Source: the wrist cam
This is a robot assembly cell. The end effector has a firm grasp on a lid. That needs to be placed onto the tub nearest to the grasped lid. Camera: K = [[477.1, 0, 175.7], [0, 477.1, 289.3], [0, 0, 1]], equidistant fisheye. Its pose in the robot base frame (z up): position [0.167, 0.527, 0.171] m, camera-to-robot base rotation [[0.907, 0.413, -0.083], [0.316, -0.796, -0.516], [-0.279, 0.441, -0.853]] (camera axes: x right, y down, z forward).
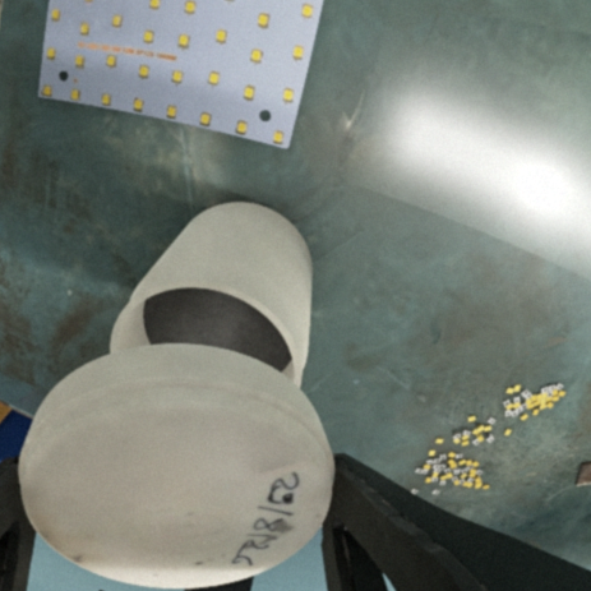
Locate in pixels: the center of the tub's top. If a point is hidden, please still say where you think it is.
(202, 370)
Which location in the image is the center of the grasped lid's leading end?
(176, 462)
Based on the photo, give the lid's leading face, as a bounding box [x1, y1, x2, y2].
[32, 341, 322, 540]
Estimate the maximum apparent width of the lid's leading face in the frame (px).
290
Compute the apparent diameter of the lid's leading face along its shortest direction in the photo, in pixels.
198
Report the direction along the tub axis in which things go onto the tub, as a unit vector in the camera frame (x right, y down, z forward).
[0.28, -0.44, 0.85]
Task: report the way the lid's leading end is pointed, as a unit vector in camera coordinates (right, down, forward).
[0.01, -0.46, 0.89]
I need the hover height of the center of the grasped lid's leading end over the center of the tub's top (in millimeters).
34
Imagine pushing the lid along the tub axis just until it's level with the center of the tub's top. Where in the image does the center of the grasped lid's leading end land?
(211, 371)
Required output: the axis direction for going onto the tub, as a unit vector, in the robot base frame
[0.00, 0.00, -1.00]
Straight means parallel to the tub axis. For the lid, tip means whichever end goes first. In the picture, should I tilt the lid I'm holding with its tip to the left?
No
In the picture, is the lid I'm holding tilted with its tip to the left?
Yes
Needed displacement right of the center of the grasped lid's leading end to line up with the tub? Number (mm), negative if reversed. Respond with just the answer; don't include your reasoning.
-3
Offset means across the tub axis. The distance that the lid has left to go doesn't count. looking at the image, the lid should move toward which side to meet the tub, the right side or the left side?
the left side
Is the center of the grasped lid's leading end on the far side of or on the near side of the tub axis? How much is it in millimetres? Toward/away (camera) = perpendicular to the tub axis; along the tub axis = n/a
1 mm to the near side
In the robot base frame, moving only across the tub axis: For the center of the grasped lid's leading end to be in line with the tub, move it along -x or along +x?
-x
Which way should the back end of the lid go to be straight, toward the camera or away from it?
Away from the camera, by 4°.
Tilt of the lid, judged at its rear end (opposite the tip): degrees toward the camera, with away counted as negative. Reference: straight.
4°
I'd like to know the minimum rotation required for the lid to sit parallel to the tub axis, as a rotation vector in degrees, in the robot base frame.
[5, -15, 0]
